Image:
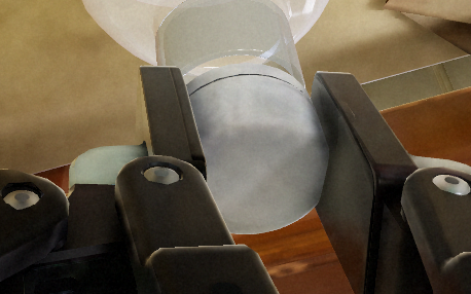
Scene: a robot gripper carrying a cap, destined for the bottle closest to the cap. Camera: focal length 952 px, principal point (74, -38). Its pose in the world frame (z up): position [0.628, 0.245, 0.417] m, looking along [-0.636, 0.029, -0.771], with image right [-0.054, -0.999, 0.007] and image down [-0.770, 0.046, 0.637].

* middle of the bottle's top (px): (233, 100)
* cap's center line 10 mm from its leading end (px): (248, 159)
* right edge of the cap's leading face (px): (313, 108)
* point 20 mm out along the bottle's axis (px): (250, 191)
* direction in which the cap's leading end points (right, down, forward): [-0.01, -0.48, 0.88]
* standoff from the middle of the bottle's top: 4.3 mm
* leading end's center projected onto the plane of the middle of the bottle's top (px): (235, 104)
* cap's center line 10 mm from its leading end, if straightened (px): (247, 167)

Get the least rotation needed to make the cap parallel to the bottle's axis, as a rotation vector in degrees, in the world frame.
[-1, -11, 0]

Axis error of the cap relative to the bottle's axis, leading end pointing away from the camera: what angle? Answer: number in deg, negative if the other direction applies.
11

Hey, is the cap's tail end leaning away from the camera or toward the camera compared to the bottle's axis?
toward

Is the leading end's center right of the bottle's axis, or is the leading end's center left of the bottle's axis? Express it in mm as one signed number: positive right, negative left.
0.2

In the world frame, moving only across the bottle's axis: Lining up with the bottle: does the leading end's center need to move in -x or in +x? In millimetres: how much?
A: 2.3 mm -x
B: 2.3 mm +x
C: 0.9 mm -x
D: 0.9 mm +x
D

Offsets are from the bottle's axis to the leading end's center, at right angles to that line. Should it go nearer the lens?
Yes
